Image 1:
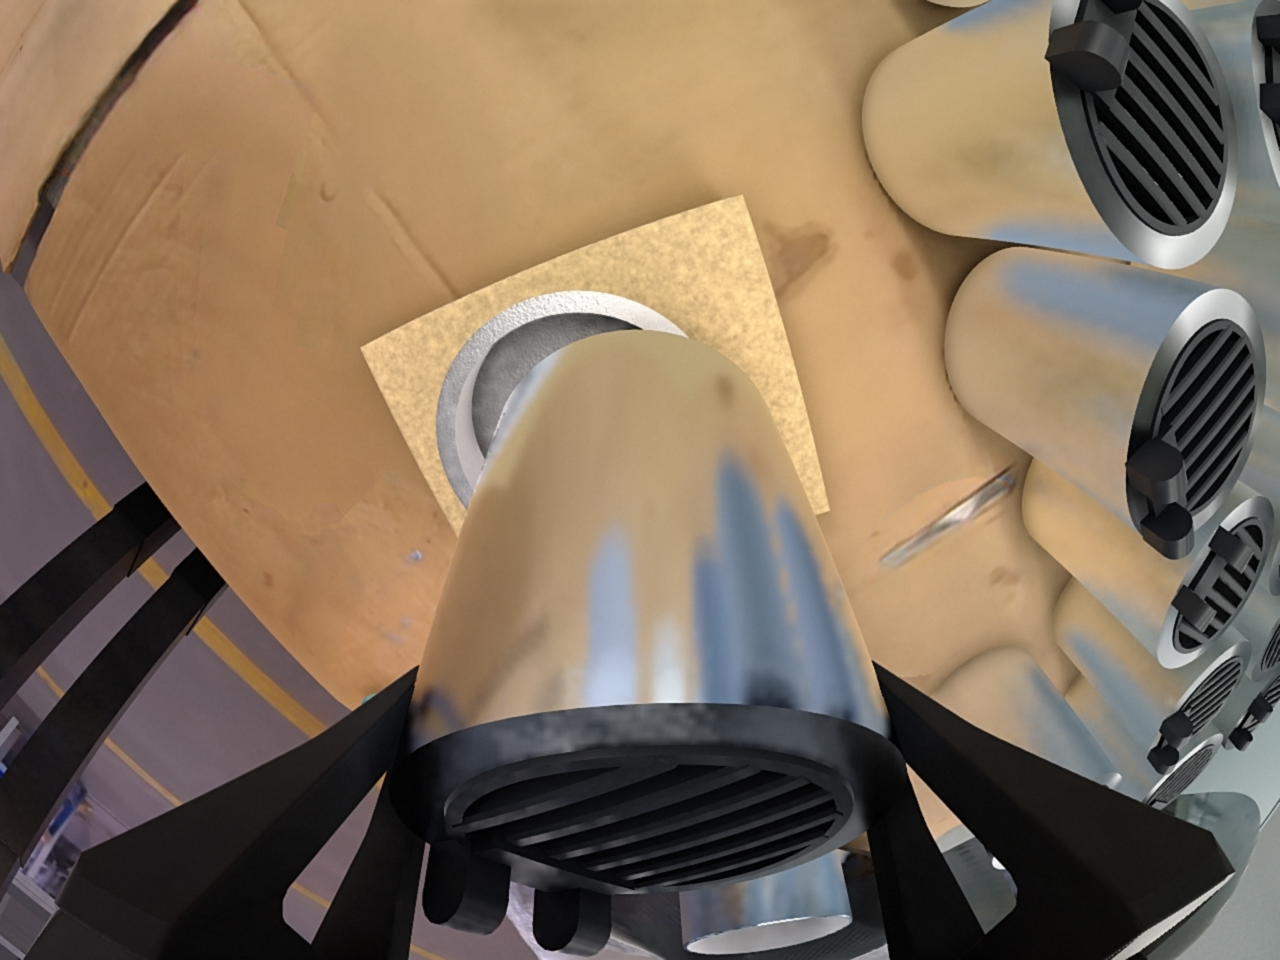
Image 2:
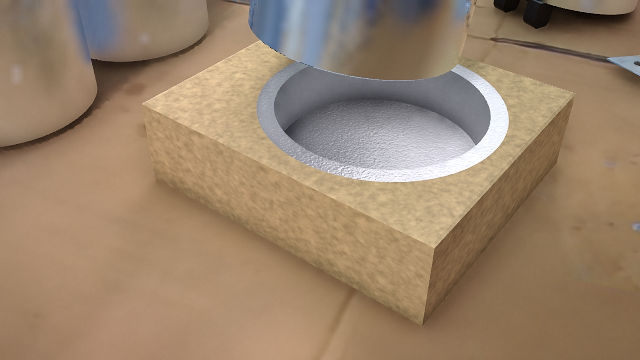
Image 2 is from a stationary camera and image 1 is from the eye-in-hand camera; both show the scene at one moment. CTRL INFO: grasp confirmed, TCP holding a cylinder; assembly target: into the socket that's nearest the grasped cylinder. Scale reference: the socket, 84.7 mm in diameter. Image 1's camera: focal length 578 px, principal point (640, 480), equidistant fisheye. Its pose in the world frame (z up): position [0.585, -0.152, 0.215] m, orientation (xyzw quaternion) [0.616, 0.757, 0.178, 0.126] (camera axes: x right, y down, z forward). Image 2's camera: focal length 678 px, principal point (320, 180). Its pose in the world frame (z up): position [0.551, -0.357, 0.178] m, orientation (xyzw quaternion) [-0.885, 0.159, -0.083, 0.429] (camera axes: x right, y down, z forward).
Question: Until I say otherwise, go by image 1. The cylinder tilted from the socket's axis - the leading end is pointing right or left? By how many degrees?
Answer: left, 1 degree
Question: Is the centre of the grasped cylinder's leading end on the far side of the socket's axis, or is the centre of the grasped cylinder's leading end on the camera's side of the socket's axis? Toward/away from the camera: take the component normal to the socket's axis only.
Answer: camera's side
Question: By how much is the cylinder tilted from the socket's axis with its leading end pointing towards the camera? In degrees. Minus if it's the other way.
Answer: 10
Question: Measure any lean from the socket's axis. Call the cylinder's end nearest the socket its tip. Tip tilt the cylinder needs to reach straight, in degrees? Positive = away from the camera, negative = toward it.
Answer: +10°
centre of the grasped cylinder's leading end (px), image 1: (635, 463)
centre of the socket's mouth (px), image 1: (579, 439)
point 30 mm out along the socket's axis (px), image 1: (571, 478)
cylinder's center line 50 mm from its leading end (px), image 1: (640, 586)
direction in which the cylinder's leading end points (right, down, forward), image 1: [-0.03, -0.58, 0.82]
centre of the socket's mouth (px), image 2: (381, 104)
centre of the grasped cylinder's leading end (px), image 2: (354, 34)
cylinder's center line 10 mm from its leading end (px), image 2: (359, 9)
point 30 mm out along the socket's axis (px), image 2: (386, 34)
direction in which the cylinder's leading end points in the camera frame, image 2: [-0.16, 0.83, 0.54]
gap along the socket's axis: 23 mm
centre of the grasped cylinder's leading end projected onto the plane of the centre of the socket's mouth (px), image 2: (352, 85)
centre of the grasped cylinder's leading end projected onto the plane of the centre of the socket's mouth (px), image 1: (634, 435)
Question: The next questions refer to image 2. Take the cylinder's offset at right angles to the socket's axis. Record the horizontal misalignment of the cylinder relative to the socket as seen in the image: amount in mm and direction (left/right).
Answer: 12 mm left
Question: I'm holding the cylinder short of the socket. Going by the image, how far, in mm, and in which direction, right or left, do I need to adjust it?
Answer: 12 mm, right
